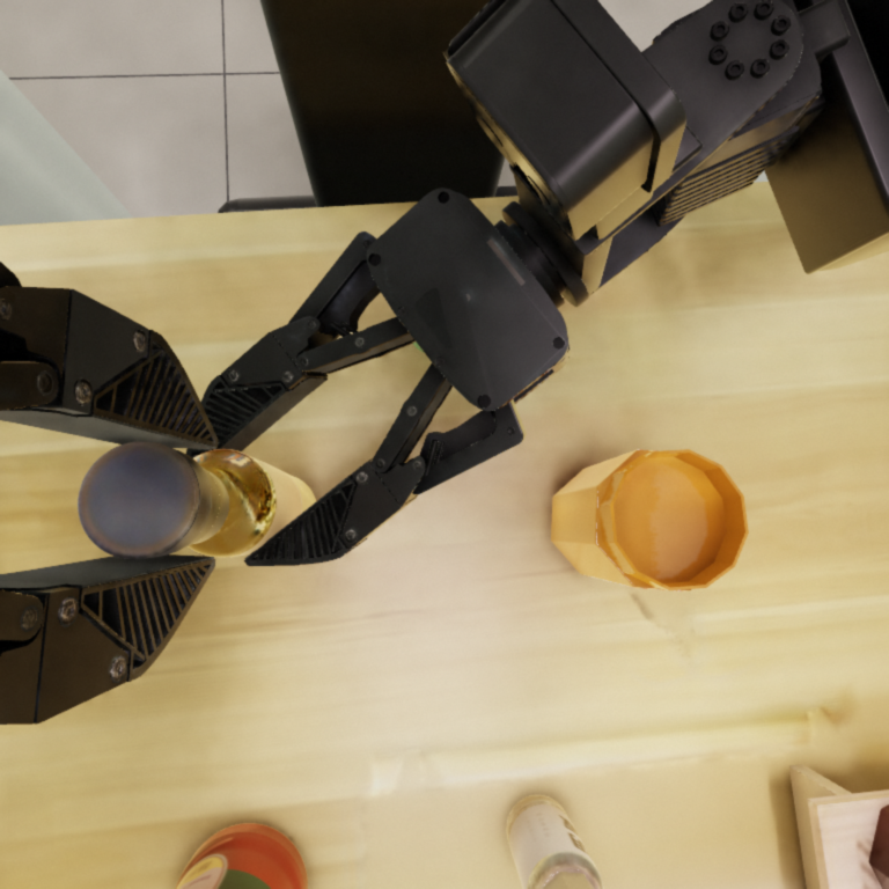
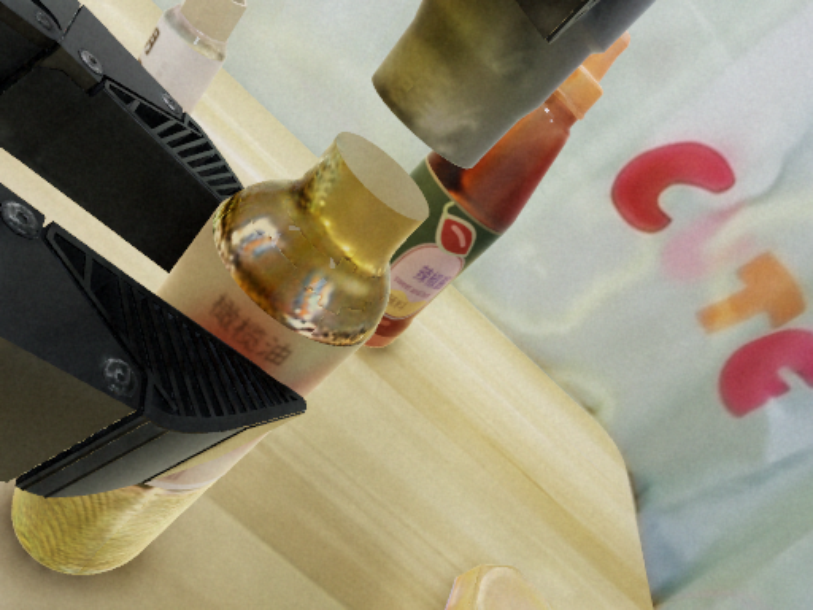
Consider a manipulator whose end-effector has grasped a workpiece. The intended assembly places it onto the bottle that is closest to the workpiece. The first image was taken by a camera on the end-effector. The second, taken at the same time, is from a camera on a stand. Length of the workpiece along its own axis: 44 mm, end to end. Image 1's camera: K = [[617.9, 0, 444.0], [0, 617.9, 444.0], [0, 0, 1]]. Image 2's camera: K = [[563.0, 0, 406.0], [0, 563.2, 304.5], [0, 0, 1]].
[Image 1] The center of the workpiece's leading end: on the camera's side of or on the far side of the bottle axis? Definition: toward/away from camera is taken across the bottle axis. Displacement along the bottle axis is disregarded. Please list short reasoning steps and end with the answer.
Image 1: leading end at (190,505), bottle at (198,499)
Image 2: leading end at (423,122), bottle at (385,175)
Let g be the gap along the axis, d the offset away from image 1's camera, and s the offset downward in image 1
s ≈ 2.6 mm
In image 1 it looks 2.0 mm out along the axis: 0.32 g + 0.95 d - 0.02 s = 2.0
In image 2 it looks 12.8 mm out along the axis: 0.95 g - 0.09 d + 0.31 s = 12.8
Solving: g = 12.4 mm, d = -2.0 mm
Final answer: camera's side
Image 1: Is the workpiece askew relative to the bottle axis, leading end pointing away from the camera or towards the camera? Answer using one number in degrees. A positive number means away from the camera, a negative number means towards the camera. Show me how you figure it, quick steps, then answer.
If it were straight, the workpiece would be seen about 19° from end-on
It's seen about 17° from end-on
Its rear end leans 19 - 17 = 2° towards the camera, so its leading end points away from the camera
Final answer: 2
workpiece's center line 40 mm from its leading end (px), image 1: (145,501)
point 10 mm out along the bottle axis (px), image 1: (188,498)
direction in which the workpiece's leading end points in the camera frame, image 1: [-0.08, 0.13, 0.99]
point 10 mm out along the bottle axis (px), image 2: (417,139)
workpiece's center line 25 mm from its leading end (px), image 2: (513,15)
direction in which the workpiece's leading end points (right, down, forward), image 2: [-0.64, 0.63, 0.44]
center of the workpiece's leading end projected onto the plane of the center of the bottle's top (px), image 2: (383,167)
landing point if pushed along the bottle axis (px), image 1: (202,507)
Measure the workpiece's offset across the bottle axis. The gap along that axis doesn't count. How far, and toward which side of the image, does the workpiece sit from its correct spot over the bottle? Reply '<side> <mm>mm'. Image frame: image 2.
left 1.3mm
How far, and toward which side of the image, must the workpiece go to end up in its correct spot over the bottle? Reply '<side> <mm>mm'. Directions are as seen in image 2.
right 1.3mm
